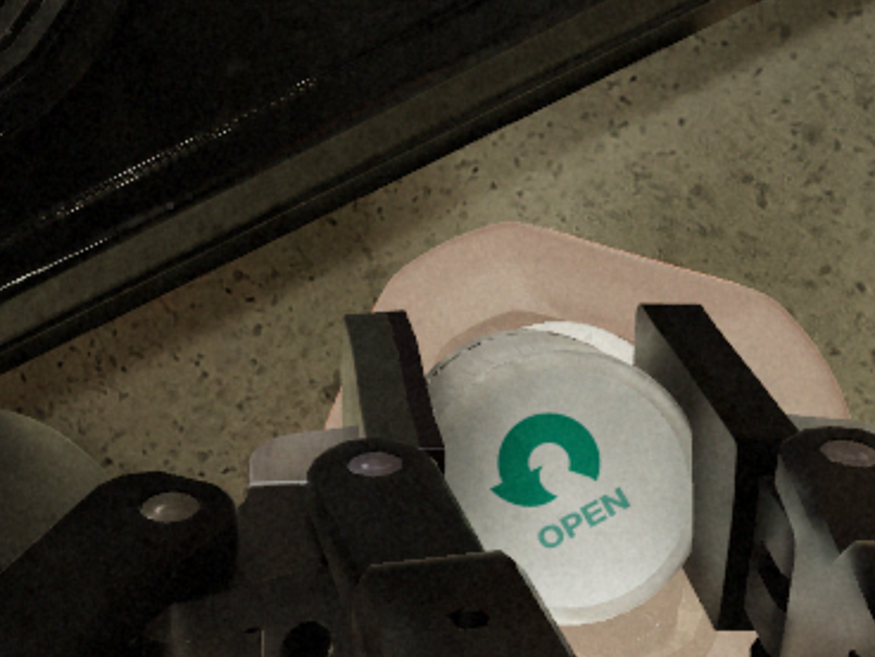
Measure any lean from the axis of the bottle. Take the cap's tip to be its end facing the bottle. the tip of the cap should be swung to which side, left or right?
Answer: right

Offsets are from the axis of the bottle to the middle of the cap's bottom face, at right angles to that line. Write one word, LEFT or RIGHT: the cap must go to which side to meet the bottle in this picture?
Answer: RIGHT

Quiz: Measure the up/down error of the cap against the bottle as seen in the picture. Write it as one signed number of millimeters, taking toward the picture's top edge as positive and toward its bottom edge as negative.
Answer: -5.3 mm

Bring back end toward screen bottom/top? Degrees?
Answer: Toward screen top, 16°

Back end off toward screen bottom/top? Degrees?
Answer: Toward screen bottom, 16°
